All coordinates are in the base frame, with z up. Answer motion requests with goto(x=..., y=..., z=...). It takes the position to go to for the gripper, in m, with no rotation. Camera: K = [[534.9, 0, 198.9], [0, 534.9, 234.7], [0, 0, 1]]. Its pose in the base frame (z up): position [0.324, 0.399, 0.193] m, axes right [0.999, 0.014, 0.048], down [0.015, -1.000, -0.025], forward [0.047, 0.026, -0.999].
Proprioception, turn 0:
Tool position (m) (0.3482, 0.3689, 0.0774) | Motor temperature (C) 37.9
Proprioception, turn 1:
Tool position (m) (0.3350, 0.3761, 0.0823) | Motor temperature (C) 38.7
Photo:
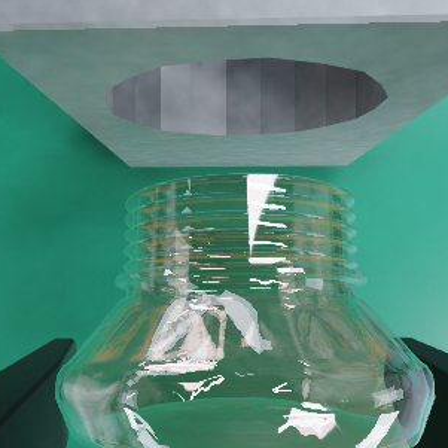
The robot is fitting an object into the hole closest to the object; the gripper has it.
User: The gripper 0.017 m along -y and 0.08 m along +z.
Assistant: goto(x=0.3350, y=0.3591, z=0.1623)

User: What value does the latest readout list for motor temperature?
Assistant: 38.7 C

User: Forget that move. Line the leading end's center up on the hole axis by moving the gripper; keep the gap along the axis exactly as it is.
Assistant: goto(x=0.3363, y=0.3761, z=0.0785)

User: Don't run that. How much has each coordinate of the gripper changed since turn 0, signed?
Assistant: (-0.0132, 0.0072, 0.0049)
